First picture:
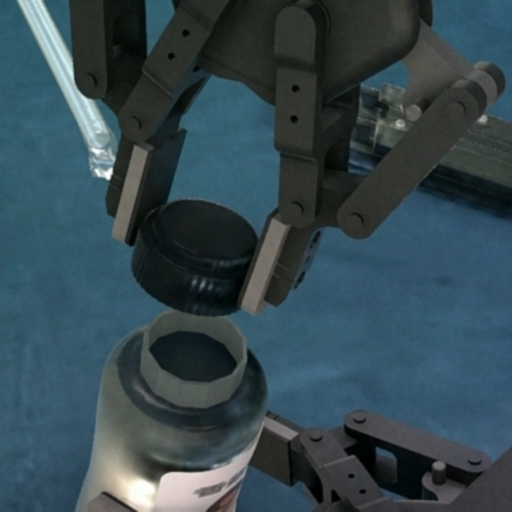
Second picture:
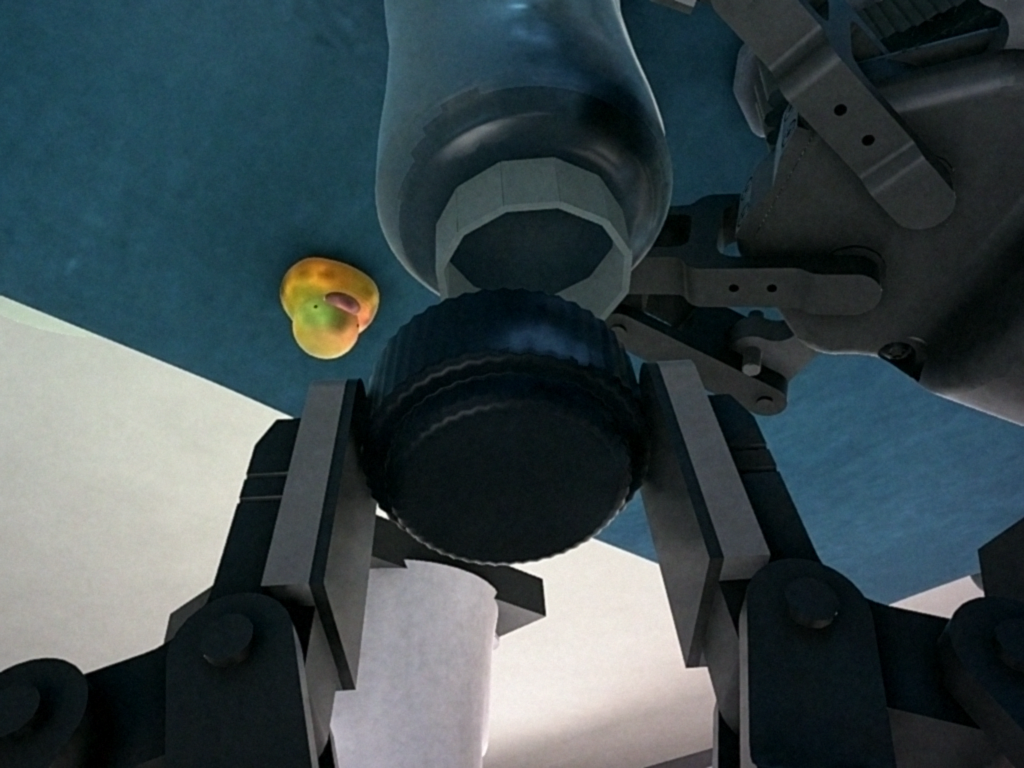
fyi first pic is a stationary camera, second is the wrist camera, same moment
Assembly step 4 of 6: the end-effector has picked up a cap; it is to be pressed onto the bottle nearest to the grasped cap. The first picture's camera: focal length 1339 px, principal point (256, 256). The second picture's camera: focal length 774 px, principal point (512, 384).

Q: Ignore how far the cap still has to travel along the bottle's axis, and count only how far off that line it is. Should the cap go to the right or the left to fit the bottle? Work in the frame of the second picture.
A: It should go to the right.

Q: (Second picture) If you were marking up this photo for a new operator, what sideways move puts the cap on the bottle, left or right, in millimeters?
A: Right, 7.0 mm

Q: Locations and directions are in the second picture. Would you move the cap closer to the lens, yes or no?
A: No

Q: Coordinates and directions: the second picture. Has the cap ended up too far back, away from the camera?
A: No

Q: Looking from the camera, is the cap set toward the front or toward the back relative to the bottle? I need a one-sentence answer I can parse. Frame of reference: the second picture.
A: It is set toward the front.

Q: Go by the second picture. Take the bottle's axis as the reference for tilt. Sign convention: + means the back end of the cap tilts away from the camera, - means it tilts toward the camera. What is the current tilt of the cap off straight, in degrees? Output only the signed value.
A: -12

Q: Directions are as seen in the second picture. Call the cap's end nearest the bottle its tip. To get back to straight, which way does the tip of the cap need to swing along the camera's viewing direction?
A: Toward the camera
